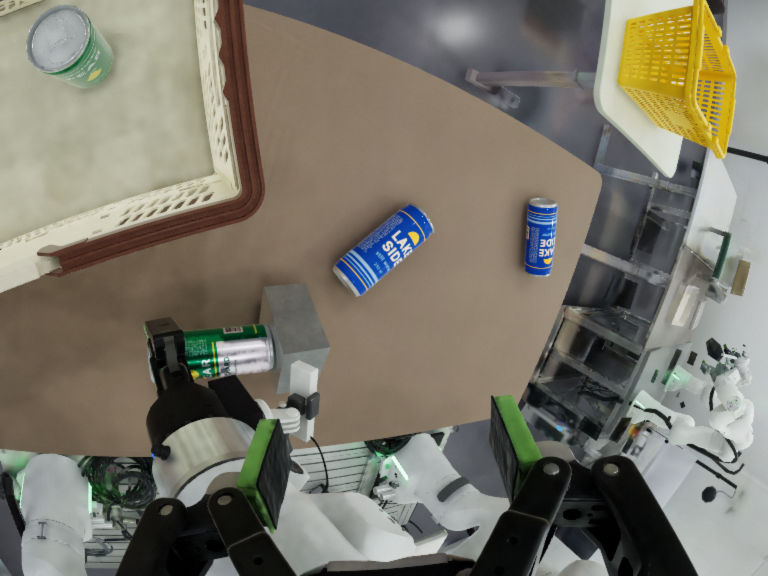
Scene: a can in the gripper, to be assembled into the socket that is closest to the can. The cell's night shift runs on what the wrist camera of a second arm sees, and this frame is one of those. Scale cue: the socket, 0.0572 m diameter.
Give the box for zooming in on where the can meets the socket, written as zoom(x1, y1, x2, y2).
zoom(130, 290, 290, 450)
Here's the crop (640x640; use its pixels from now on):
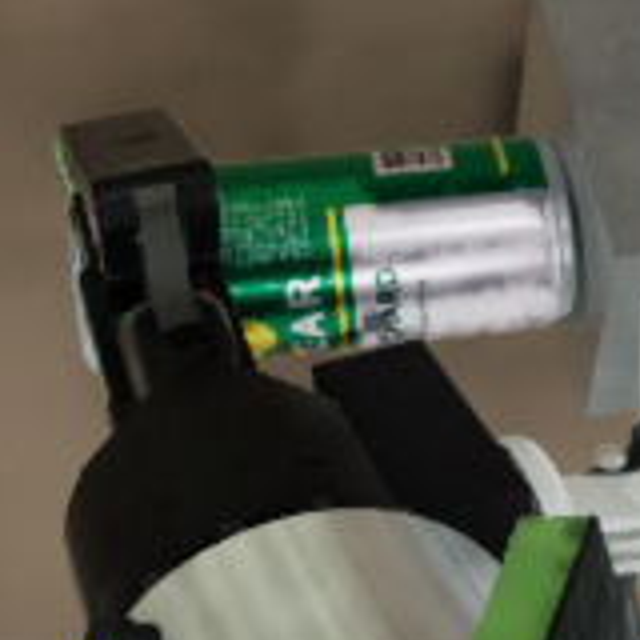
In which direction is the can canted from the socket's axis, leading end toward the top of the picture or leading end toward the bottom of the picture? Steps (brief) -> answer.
Leading end at [558, 228]
50 mm back along its center line: [381, 246]
If it were straight, that would be at [382, 252]
The difference has a component of 6.3 px toward the top of the picture
At about 3.71 px/mm, that's 6.3 / 3.71 = 1.7 mm
Its tail end leans asin(1.7 / 50) = 2° that way, so its leading end points toward the bottom of the picture
=> Down
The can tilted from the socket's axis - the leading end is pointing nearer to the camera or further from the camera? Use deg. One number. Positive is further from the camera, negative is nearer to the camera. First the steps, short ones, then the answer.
If it were straight, the can would be seen about 78° from end-on
It's seen about 81° from end-on
Its tail end leans 81 - 78 = 3° further from the camera, so its leading end points nearer to the camera
=> -3
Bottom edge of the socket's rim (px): [575, 328]
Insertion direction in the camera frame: [0.87, -0.09, 0.49]
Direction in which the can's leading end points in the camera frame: [0.89, -0.06, 0.45]
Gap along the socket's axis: 3.6 mm
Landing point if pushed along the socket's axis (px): [570, 226]
